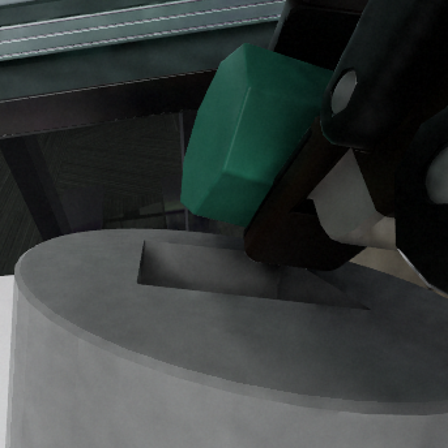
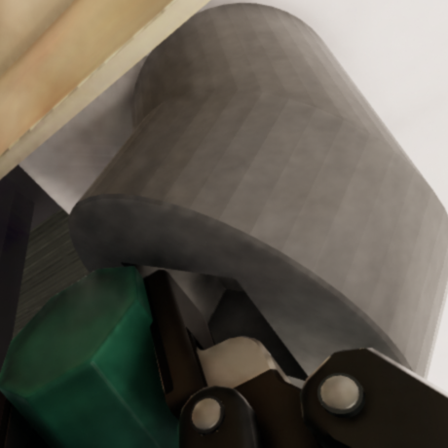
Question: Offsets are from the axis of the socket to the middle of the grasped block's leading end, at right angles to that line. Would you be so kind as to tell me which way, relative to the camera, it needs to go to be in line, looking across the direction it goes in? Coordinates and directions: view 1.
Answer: Toward the camera

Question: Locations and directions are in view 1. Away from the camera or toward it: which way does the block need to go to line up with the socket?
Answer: toward

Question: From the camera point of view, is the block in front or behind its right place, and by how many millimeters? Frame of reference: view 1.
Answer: Behind, 9.3 mm

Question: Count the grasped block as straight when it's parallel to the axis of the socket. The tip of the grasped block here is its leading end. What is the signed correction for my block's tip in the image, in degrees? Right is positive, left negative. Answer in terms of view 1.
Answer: 10°

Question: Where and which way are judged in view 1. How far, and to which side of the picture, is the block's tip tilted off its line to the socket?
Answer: 10° to the left

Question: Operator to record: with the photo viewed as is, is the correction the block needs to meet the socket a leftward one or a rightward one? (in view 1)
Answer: Leftward

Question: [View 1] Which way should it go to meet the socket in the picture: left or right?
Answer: Left
